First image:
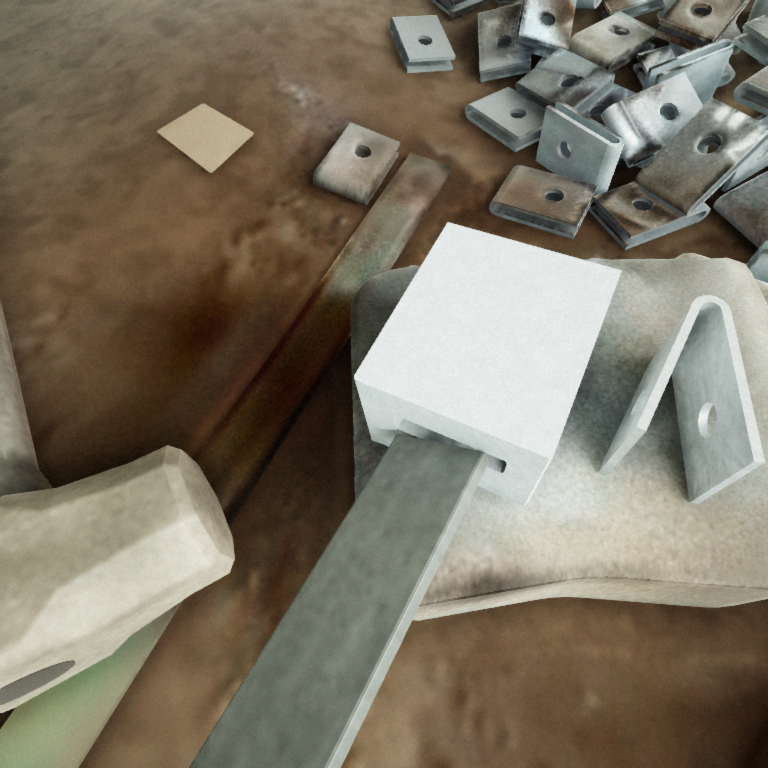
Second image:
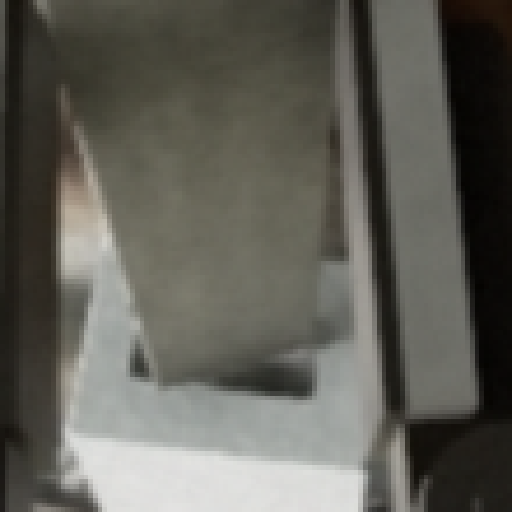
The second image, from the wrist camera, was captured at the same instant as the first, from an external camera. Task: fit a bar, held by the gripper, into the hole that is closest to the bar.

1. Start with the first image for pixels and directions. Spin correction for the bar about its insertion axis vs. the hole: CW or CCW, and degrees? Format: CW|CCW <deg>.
CW 24.4
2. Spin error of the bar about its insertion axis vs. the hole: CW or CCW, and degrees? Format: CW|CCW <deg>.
CCW 24.4
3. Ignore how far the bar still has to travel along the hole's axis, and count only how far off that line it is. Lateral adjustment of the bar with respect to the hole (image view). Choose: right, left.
Right
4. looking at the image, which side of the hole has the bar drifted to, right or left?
left
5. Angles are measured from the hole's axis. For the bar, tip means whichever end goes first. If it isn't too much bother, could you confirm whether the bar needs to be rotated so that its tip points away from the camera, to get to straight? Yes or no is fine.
No
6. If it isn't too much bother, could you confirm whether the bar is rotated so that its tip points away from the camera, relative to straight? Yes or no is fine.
Yes
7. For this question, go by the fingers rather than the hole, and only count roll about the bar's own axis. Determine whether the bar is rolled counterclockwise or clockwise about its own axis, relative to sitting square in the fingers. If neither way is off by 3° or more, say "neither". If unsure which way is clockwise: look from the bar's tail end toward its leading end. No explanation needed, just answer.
Counterclockwise
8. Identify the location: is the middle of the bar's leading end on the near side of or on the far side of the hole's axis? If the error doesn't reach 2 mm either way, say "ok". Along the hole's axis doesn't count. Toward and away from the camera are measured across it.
ok
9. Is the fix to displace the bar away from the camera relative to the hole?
No
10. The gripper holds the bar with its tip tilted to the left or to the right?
The tip is tilted to the right.
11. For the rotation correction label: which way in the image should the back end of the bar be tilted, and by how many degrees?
Right, 3.0°
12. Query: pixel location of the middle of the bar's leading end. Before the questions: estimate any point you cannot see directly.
(441, 446)
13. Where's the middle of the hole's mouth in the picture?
(447, 443)
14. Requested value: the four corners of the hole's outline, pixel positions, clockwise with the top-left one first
(392, 413), (507, 462), (503, 474), (394, 427)
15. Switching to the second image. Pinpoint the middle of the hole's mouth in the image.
(223, 365)
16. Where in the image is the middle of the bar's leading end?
(232, 358)
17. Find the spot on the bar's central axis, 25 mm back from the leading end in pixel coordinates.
(228, 313)
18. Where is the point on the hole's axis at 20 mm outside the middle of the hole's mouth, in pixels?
(216, 315)
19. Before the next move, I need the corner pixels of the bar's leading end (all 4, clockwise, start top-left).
(151, 368), (306, 323), (314, 347), (158, 392)
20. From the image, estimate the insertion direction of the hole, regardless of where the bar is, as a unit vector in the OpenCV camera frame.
[-0.01, 0.53, 0.85]
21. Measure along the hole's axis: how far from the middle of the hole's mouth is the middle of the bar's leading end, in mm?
0.7 mm
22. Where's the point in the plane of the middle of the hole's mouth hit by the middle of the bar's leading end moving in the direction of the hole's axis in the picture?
(232, 359)
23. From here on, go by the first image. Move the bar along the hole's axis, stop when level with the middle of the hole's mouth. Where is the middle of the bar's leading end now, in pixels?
(442, 443)
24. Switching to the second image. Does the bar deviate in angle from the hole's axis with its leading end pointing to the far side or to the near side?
Far side
